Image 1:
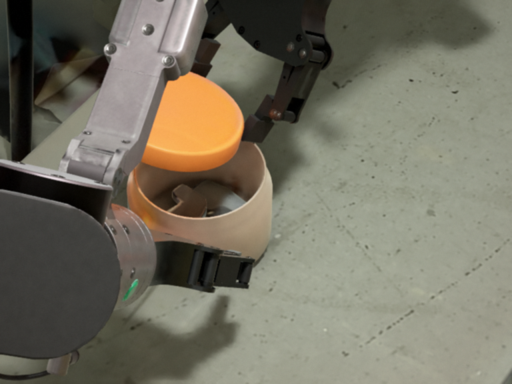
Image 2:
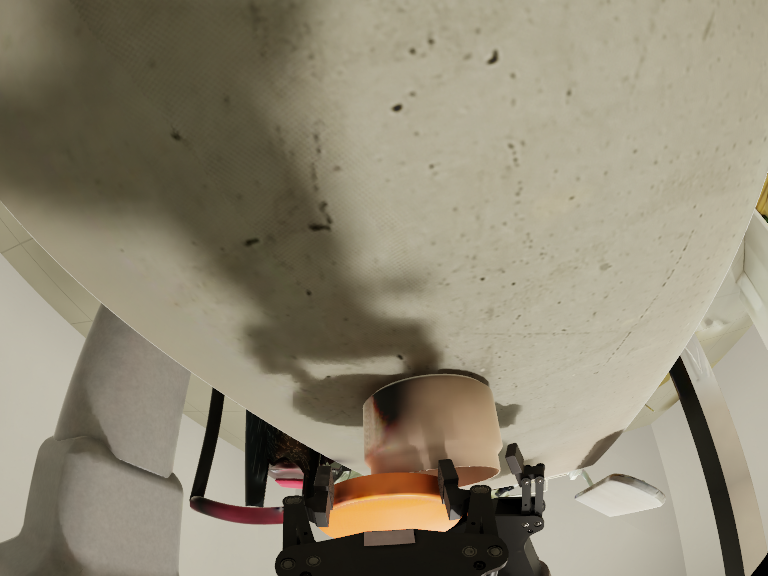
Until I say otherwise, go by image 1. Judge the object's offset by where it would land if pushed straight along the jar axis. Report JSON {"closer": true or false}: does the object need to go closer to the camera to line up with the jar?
{"closer": true}

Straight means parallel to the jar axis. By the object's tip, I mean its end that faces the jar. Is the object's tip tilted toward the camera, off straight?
Yes.

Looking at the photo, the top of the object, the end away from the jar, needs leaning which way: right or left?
left

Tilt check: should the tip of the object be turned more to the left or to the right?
right

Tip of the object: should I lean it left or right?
Right.

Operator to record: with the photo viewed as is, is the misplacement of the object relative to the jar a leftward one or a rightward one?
Leftward
